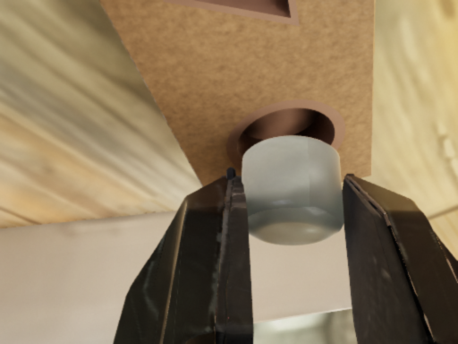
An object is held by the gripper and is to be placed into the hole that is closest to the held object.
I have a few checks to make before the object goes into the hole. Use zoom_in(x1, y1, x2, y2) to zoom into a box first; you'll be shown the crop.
zoom_in(150, 60, 390, 300)
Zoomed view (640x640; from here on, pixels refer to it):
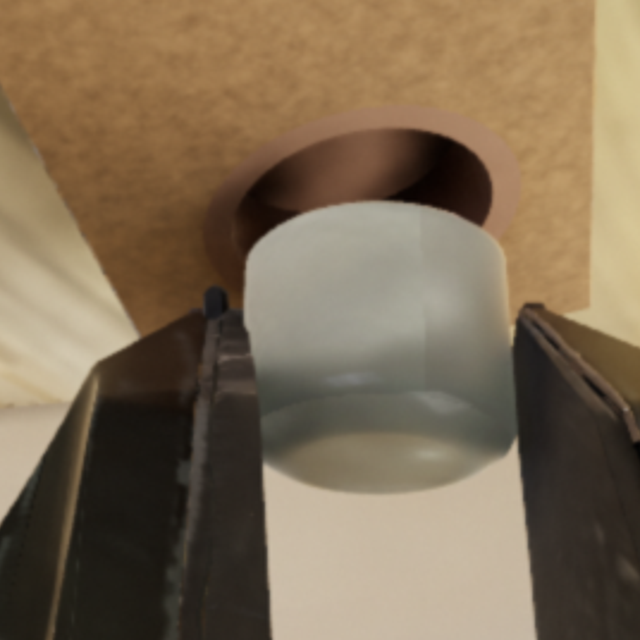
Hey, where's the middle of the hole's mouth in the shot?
x=362, y=219
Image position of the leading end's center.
x=373, y=265
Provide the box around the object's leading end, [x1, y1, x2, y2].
[246, 197, 505, 322]
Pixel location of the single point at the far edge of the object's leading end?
x=389, y=322
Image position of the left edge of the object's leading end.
x=248, y=274
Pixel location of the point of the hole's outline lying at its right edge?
x=492, y=187
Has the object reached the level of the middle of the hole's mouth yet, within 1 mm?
no
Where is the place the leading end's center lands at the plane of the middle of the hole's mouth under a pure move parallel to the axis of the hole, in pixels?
x=359, y=207
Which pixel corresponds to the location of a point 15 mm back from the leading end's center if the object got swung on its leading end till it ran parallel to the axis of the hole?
x=410, y=417
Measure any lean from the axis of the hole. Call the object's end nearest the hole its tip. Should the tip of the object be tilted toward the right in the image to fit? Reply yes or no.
no
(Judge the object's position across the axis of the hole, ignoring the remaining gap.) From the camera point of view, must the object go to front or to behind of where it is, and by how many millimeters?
To behind, 1.8 mm
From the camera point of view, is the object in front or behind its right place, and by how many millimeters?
In front, 1.8 mm
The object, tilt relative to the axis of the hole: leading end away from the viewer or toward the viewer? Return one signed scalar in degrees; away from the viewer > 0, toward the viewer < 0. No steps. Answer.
-6
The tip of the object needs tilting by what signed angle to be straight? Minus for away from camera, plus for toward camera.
-6°
